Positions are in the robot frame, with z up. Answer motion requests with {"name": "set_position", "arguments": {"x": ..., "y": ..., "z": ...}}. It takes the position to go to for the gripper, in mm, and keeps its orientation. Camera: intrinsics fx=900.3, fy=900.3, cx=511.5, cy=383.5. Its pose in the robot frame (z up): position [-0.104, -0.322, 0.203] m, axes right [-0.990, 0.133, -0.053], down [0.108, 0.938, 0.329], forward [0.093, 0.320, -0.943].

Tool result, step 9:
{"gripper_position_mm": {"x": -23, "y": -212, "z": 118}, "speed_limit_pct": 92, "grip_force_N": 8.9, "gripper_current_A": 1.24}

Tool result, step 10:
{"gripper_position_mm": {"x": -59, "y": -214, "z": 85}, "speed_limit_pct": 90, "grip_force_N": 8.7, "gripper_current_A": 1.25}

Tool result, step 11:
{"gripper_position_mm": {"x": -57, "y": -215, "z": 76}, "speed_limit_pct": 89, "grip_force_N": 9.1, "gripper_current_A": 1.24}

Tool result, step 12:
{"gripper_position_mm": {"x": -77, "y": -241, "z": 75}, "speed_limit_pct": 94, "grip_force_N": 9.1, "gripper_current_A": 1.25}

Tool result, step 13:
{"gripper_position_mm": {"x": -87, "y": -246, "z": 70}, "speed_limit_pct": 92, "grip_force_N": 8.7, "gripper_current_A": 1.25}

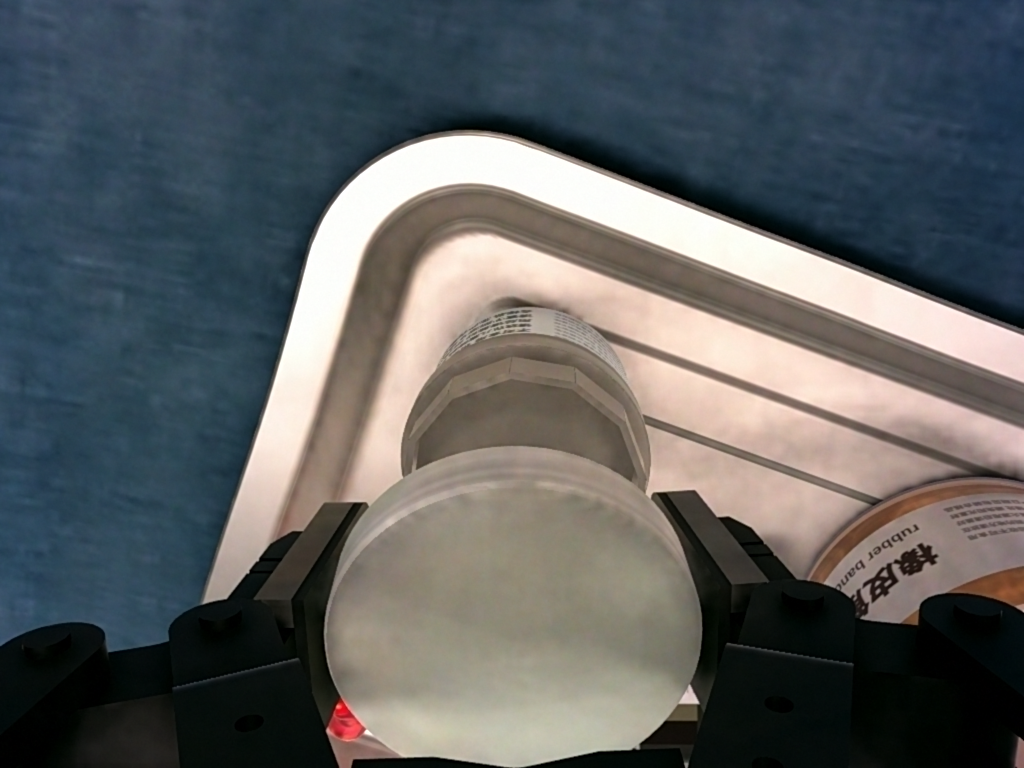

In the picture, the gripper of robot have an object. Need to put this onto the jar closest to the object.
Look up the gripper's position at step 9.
{"x": -23, "y": -212, "z": 118}

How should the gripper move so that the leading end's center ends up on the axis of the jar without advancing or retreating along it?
{"name": "set_position", "arguments": {"x": -87, "y": -246, "z": 70}}
